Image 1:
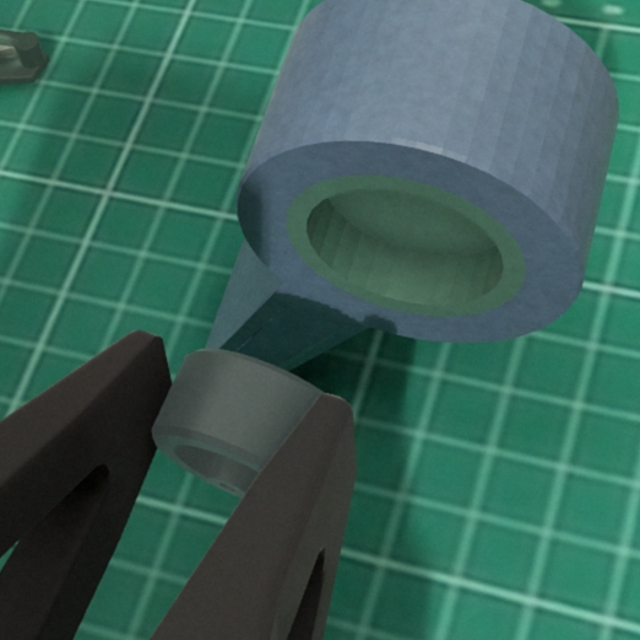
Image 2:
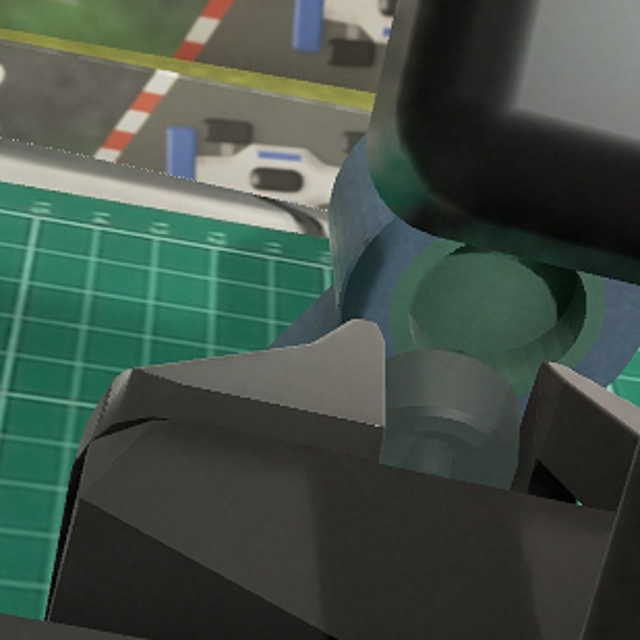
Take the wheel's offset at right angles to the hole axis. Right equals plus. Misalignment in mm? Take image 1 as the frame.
-10.0 mm

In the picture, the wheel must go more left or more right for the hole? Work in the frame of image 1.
More right

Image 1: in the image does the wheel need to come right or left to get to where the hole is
right

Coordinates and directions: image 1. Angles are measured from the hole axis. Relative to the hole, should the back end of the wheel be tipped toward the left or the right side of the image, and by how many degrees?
Toward the right side, 6 degrees

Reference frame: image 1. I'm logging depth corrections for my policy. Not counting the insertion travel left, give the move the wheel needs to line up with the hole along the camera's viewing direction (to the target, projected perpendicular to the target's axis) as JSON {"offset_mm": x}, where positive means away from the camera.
{"offset_mm": -4.1}

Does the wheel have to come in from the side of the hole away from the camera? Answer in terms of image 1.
Yes

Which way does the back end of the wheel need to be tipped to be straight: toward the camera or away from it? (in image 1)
The back end needs to be tipped toward the camera.

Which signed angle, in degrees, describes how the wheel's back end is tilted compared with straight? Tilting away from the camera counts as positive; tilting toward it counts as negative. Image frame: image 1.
+10°

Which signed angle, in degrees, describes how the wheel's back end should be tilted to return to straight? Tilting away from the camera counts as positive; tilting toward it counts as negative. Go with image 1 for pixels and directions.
-10°
